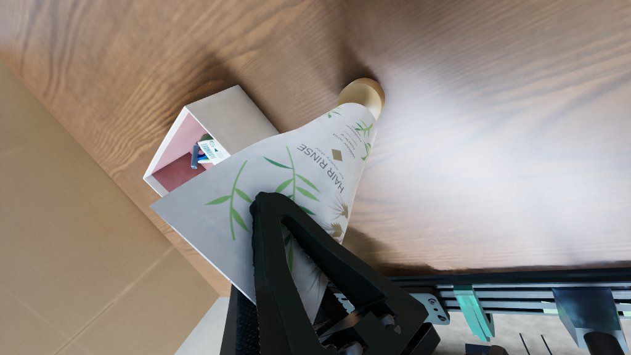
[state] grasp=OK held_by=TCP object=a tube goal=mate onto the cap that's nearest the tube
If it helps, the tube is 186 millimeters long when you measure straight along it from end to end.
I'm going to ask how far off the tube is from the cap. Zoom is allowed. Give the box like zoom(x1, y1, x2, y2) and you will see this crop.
zoom(230, 50, 460, 280)
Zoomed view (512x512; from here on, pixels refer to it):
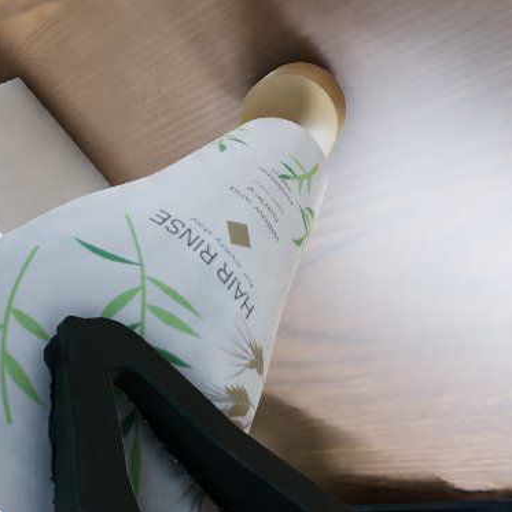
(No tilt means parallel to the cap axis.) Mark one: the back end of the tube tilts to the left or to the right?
right
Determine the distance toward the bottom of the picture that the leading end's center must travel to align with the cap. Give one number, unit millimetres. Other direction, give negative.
-10
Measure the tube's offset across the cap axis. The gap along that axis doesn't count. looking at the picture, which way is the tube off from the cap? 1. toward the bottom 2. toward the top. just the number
1
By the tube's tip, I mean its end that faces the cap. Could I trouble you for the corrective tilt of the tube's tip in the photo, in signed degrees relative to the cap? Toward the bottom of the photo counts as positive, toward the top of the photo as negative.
-6°
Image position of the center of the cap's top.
(286, 126)
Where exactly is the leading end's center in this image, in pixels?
(271, 174)
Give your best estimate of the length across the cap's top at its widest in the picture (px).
102 px
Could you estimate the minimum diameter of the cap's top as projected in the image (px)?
98 px
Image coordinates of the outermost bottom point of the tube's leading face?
(265, 226)
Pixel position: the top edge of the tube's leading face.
(277, 117)
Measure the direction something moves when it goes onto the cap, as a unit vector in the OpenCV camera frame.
[0.39, -0.53, 0.75]
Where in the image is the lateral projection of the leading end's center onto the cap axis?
(265, 151)
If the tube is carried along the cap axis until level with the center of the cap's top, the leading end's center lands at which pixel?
(291, 147)
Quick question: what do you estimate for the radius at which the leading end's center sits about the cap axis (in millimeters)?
11 mm
